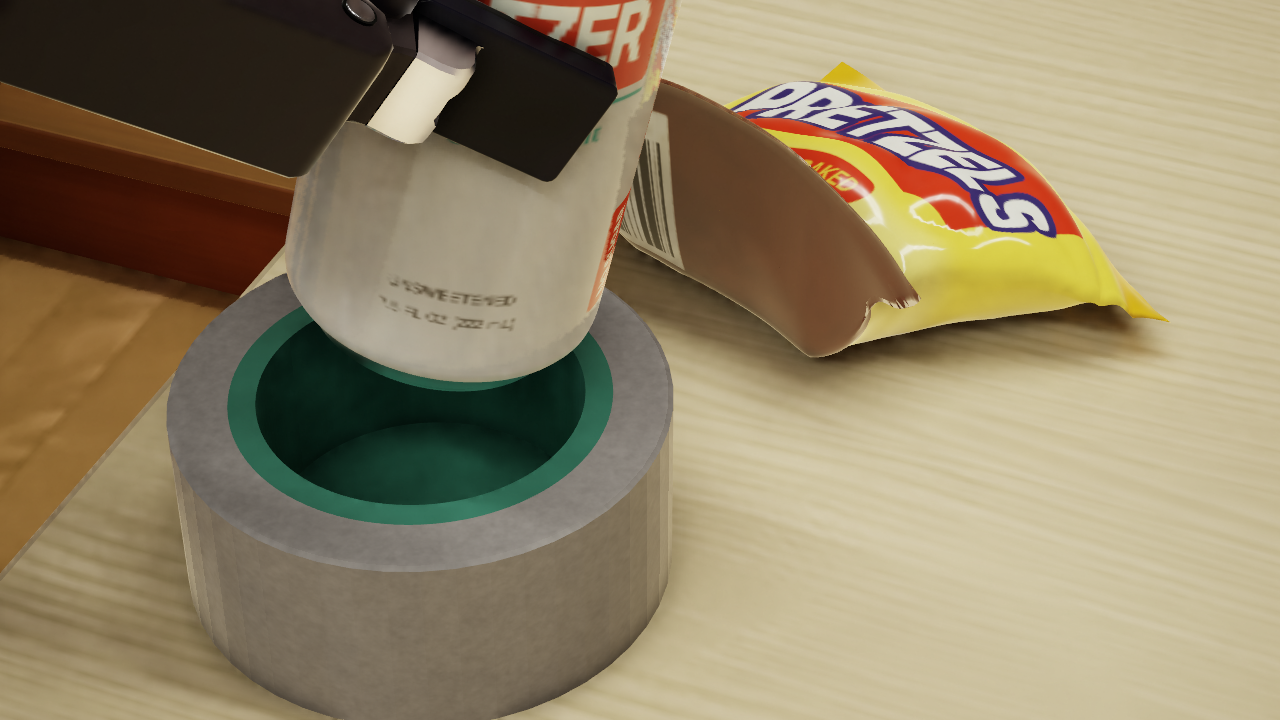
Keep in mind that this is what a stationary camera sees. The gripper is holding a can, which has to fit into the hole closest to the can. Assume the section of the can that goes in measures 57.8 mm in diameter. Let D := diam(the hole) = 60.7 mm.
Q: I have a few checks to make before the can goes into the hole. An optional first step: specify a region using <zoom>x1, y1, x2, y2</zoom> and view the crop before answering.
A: <zoom>50, 0, 730, 680</zoom>
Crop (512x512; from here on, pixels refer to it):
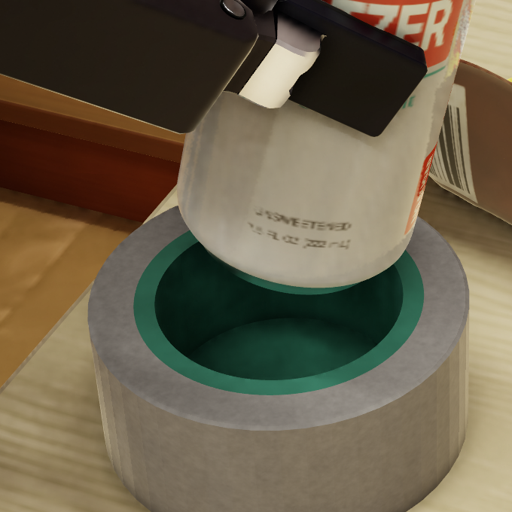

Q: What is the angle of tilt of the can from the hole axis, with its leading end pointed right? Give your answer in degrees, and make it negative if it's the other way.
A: -13

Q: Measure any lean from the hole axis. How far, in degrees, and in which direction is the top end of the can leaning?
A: 13° to the right

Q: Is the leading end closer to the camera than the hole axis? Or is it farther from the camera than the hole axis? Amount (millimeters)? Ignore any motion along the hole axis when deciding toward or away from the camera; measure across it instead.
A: Farther, 6.9 mm

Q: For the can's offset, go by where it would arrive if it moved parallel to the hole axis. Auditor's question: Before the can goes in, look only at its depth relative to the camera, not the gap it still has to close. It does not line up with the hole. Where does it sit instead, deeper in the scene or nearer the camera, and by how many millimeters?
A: Deeper in the scene, 6.9 mm

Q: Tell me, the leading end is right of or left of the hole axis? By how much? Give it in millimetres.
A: Right, 3.5 mm

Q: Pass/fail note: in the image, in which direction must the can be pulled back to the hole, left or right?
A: Left

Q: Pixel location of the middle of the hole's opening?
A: (279, 295)

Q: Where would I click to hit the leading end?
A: (289, 233)

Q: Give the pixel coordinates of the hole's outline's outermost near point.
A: (284, 379)

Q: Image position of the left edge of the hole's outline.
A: (154, 303)

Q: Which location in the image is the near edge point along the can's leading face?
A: (293, 297)

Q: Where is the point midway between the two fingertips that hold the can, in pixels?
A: (410, 23)

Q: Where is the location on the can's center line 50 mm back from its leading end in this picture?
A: (327, 65)

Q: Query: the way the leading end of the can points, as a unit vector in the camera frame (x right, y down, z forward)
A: [-0.22, 0.76, 0.62]

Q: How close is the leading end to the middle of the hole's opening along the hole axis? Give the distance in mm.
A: 13.7 mm

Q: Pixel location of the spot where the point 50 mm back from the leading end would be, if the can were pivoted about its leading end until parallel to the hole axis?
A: (279, 62)

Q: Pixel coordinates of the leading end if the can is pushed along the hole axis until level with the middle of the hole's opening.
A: (292, 277)
